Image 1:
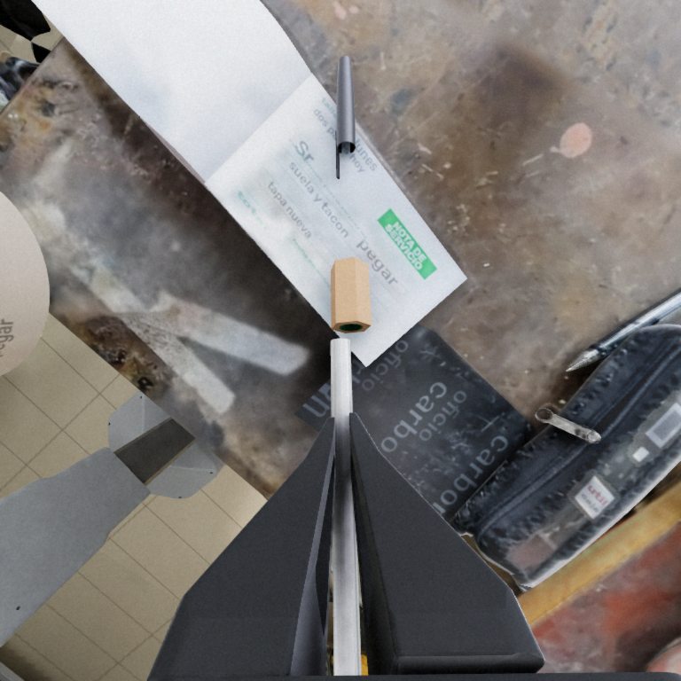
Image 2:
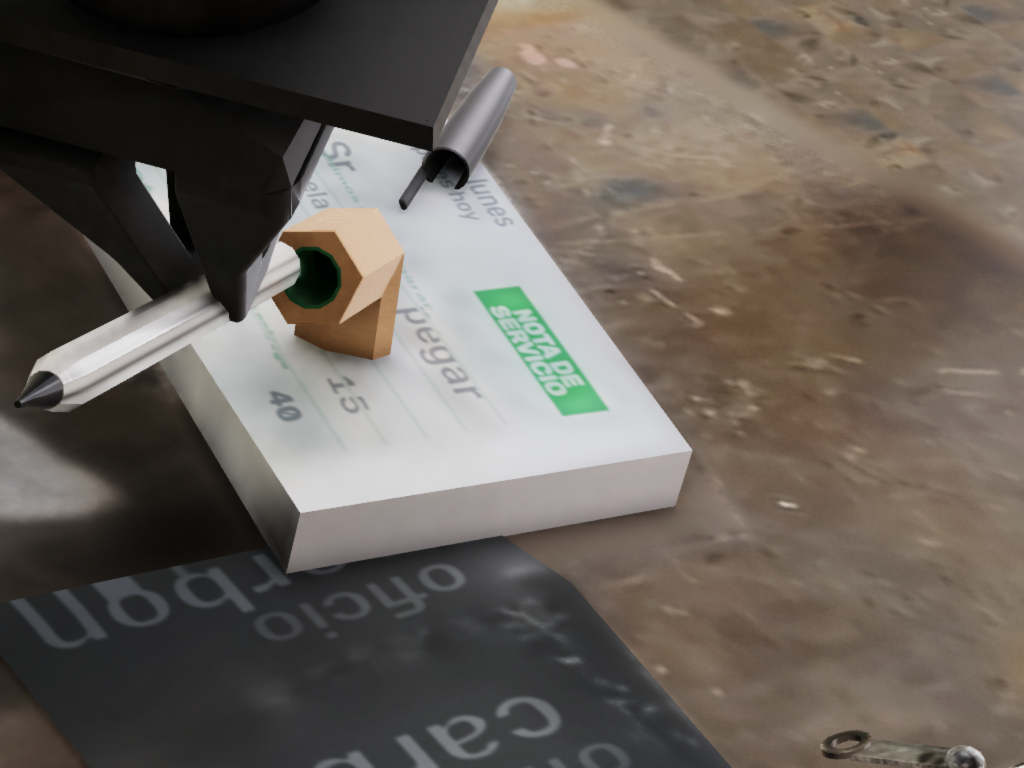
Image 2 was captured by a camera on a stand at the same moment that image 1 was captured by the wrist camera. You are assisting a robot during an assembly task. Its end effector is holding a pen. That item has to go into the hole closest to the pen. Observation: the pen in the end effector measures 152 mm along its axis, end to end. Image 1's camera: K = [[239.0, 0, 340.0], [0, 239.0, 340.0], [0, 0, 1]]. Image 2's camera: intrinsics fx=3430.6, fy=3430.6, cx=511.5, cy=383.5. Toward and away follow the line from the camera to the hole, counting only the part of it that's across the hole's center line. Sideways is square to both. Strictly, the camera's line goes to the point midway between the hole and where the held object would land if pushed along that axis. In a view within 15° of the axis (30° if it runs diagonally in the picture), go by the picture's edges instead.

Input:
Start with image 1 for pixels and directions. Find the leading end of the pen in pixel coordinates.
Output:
(340, 341)

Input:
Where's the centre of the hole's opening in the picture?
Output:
(350, 327)

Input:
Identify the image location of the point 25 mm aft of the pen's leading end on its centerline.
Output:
(341, 391)

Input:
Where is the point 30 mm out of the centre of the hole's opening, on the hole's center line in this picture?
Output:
(352, 385)

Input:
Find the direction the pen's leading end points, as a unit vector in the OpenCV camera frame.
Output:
[-0.02, -0.96, 0.27]

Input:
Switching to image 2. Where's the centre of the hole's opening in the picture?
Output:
(310, 277)

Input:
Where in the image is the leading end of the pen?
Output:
(276, 266)

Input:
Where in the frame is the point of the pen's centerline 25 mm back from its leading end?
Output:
(241, 284)

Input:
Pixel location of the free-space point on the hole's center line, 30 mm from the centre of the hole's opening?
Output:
(270, 301)

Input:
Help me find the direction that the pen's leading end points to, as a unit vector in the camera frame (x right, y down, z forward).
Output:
[0.20, -0.17, 0.96]

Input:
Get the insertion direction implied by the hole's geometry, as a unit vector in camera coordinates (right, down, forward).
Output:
[0.20, -0.18, 0.96]

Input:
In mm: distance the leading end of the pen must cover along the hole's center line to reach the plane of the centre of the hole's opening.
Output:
8 mm

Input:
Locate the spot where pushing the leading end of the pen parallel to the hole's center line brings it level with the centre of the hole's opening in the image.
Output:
(286, 260)

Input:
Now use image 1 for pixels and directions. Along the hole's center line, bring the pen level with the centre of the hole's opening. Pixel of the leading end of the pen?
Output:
(340, 326)

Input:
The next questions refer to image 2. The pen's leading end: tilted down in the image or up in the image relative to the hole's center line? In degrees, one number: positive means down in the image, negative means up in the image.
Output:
0

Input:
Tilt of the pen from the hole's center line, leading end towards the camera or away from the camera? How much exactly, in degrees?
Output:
0 deg

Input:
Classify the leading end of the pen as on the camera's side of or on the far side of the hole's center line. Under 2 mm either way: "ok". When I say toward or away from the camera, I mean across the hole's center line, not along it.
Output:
Far side

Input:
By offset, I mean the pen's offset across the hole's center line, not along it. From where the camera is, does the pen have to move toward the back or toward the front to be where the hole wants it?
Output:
front

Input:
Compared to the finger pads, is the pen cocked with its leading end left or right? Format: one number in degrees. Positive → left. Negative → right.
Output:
0

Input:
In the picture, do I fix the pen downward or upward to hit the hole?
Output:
Fix it downward in the picture.

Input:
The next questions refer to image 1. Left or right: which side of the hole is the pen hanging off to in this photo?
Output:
left
